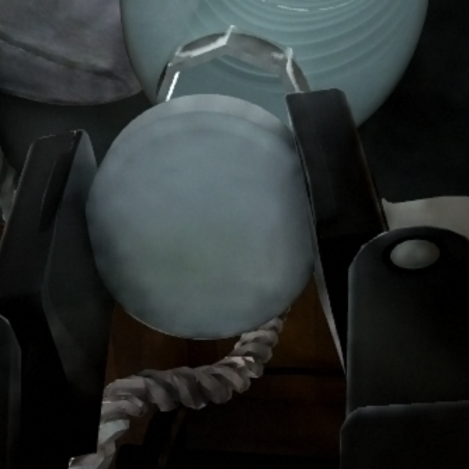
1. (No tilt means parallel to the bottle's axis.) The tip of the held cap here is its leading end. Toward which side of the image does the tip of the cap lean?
Left
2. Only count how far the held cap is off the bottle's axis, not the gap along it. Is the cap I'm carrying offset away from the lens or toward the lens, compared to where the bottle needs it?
It's offset away from the lens.
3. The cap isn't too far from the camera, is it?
Yes, it is.
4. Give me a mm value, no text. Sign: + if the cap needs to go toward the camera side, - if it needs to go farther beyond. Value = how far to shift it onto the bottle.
1.5
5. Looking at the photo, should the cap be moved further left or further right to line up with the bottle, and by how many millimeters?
Further left, 0.6 mm
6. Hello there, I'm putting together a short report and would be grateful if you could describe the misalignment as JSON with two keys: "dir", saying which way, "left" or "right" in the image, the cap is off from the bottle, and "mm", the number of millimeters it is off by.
{"dir": "right", "mm": 0.6}
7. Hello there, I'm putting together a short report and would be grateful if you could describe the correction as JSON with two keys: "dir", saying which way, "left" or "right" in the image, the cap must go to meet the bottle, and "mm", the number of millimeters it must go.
{"dir": "left", "mm": 0.6}
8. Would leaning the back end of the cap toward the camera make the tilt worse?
Yes
